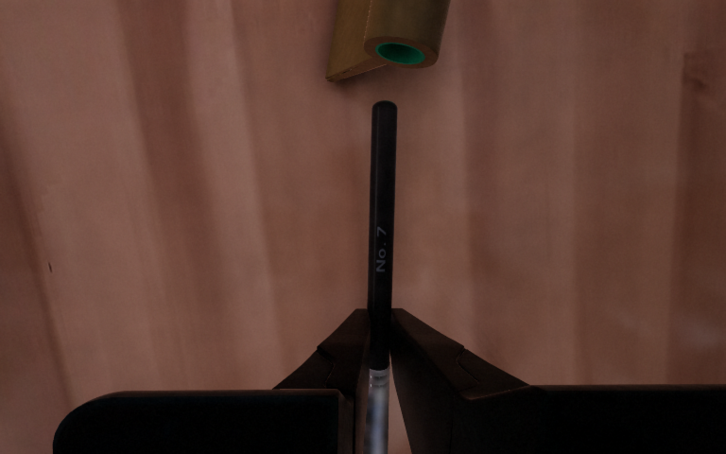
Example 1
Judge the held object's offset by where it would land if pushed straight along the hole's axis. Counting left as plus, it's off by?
1.6 mm
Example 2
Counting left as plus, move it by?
-1.6 mm
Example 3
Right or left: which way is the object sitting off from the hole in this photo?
left
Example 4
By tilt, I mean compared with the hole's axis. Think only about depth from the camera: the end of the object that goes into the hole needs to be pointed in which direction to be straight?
Away from the camera
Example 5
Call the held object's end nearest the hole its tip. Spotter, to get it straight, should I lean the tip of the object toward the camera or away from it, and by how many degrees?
Away from the camera, 4°
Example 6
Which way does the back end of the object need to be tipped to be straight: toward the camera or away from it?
The back end needs to be tipped toward the camera.
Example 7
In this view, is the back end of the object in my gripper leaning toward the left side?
No
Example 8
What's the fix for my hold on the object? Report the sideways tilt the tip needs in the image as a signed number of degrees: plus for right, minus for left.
10°
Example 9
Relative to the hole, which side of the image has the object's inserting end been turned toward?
Left
